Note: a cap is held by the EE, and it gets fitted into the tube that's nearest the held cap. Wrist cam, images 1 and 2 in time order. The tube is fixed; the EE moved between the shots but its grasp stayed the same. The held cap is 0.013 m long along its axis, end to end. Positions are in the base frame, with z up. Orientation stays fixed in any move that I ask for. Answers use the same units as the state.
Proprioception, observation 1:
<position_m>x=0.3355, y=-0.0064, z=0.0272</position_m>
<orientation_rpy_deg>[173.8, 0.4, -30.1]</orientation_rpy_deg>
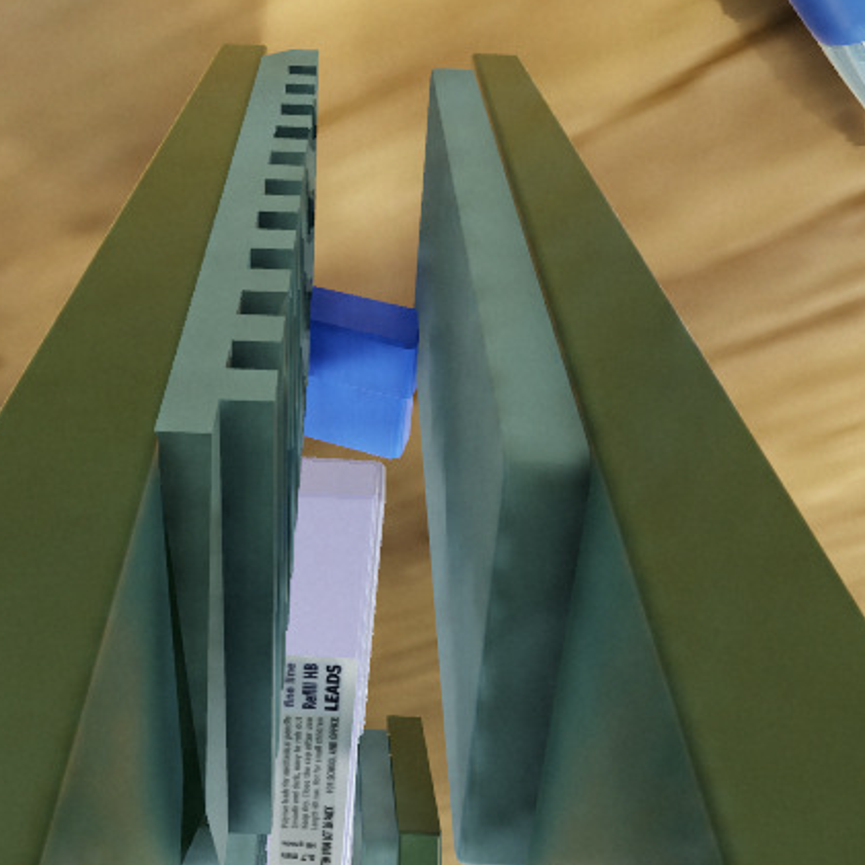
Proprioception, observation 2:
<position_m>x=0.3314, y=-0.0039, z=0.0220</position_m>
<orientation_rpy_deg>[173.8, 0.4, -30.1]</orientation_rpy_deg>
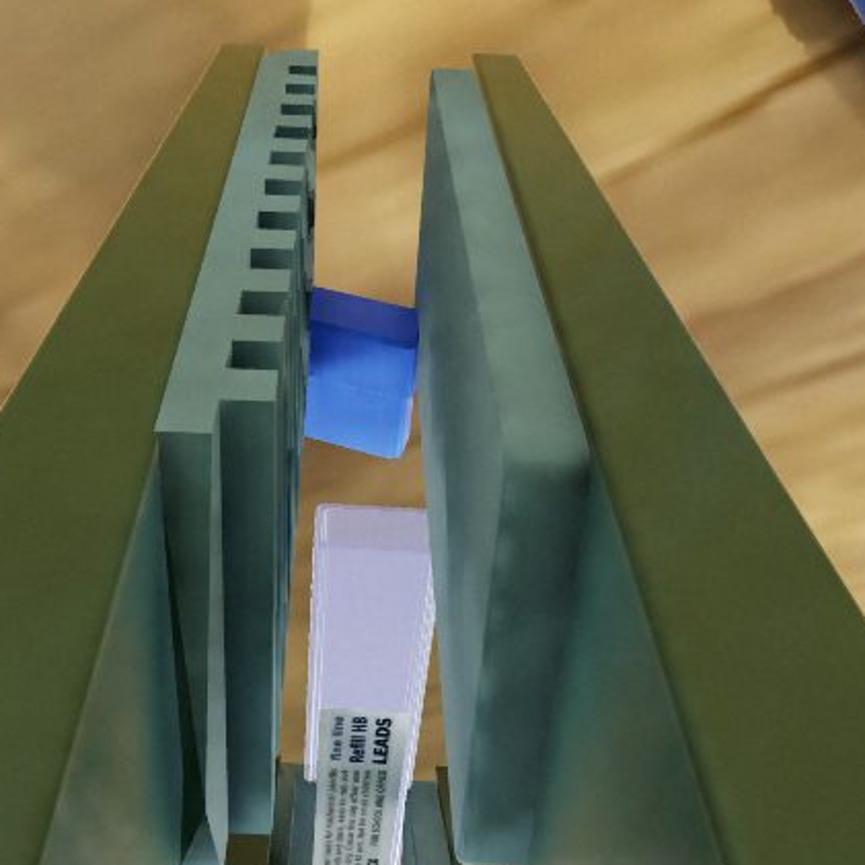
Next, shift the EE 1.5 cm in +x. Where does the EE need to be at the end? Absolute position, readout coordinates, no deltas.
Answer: x=0.3464, y=-0.0039, z=0.0220
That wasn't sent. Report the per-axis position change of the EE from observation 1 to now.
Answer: x=-0.0041, y=0.0025, z=-0.0052
